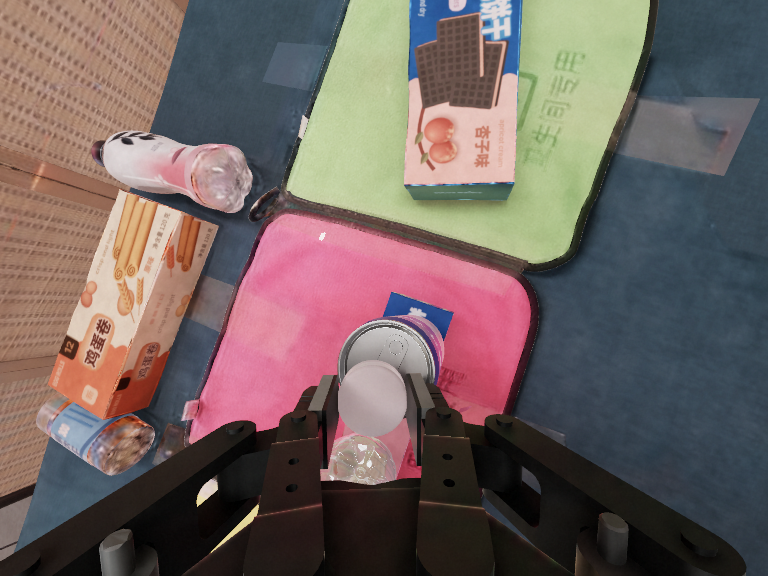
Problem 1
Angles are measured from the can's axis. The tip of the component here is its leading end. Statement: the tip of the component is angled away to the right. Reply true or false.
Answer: false
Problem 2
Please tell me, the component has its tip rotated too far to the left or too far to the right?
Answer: Too far to the left.
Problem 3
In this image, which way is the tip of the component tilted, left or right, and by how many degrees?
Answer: Left, 13.0 degrees
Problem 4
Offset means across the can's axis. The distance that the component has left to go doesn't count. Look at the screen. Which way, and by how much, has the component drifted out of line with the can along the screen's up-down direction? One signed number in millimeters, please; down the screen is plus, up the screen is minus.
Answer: +11 mm
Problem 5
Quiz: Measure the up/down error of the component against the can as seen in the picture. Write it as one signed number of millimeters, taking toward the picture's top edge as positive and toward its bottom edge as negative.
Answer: -11 mm
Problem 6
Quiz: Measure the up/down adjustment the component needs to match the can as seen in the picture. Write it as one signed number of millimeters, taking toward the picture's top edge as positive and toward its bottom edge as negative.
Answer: +11 mm
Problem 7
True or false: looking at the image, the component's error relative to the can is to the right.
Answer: False
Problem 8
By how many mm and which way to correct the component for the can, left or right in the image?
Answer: 5 mm right
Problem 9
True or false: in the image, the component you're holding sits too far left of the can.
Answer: True
